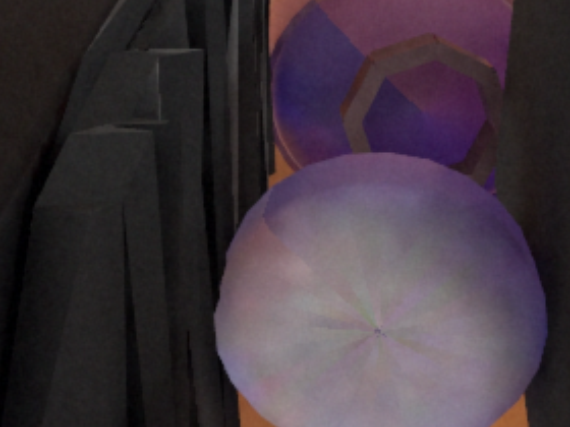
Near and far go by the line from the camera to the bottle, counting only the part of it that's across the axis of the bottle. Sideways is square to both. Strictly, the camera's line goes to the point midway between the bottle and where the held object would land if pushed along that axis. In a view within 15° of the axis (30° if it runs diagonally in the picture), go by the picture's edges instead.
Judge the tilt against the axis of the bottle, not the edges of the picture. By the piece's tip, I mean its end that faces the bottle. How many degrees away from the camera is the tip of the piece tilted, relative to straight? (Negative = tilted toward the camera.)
4°
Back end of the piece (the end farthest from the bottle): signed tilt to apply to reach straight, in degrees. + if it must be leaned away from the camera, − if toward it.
4°
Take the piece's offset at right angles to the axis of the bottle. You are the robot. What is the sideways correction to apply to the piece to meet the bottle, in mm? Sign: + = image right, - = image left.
+6.7 mm
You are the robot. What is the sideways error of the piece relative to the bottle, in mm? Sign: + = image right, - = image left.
-6.7 mm
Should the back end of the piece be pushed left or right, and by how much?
Right, 5°
